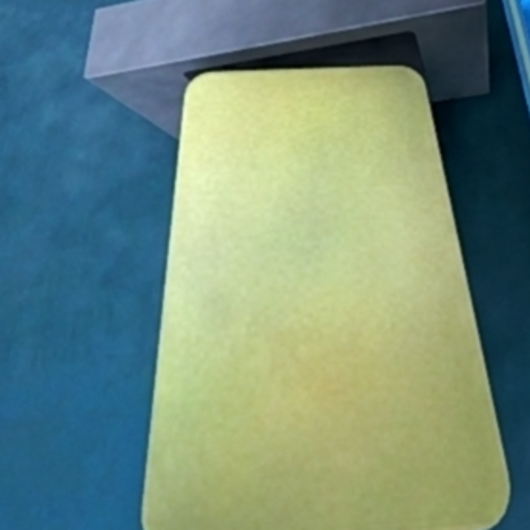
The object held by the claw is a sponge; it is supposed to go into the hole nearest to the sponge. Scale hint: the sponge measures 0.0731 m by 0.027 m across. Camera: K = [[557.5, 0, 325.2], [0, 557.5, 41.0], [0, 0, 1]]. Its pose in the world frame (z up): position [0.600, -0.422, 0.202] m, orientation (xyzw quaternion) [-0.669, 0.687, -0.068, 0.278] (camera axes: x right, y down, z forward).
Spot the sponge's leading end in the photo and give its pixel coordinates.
(305, 89)
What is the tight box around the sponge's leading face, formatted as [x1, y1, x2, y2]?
[197, 62, 411, 114]
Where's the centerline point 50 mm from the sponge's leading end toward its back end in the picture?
(313, 243)
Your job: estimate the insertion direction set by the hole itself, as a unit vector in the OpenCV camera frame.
[-0.06, -0.86, 0.50]
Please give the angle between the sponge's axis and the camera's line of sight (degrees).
57 degrees
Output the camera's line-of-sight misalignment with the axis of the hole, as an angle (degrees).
63 degrees
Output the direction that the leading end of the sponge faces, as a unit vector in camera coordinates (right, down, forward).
[-0.07, -0.79, 0.61]
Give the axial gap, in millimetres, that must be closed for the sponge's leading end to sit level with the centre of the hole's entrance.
6.4 mm
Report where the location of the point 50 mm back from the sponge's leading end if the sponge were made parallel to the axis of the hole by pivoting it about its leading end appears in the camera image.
(312, 250)
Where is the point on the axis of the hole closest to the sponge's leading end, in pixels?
(307, 90)
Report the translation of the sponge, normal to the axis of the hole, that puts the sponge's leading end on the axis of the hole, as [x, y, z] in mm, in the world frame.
[0.1, -0.5, -0.4]
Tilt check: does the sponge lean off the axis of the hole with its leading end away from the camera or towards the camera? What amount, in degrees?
Away, 8 degrees
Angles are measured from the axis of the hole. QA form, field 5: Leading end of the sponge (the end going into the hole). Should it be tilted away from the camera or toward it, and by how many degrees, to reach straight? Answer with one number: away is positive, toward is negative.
-8°
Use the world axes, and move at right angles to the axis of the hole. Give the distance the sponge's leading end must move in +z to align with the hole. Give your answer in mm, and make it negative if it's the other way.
-0.4
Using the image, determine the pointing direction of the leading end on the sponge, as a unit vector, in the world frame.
[0.98, 0.16, -0.13]
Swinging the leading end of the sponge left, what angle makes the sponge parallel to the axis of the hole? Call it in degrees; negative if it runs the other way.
-1
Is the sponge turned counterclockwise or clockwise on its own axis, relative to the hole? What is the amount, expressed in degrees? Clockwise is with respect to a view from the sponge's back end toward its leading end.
Clockwise, 18 degrees
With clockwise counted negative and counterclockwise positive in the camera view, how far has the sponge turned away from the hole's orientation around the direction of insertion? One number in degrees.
-18°
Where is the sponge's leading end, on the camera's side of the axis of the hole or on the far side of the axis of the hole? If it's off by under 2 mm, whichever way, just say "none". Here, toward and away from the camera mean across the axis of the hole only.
none
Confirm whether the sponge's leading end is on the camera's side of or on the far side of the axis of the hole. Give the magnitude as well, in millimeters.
Camera's side, 0.2 mm
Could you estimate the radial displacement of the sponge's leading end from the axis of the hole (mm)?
0.7 mm
